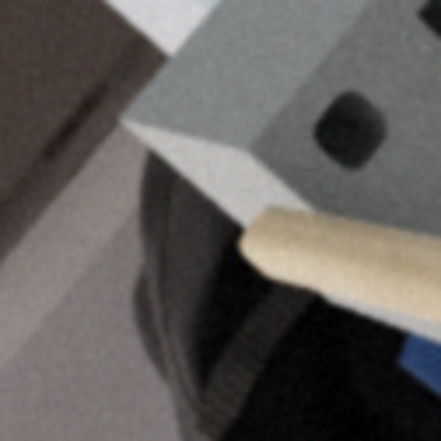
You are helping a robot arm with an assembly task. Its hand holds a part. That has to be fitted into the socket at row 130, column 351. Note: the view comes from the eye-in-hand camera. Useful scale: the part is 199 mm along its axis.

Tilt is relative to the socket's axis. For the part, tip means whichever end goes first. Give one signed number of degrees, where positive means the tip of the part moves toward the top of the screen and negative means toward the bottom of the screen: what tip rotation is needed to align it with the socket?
2

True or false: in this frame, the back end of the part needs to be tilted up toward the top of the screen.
False

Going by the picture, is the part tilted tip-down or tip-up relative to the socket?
tip-down

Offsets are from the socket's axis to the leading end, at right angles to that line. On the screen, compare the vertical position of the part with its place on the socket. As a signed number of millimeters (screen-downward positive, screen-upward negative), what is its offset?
+12 mm

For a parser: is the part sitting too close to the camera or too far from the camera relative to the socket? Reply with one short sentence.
It is too close to the camera.

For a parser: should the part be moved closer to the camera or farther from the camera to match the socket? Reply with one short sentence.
It should be moved farther from the camera.

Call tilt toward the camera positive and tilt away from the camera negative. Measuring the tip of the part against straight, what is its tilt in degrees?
-2°
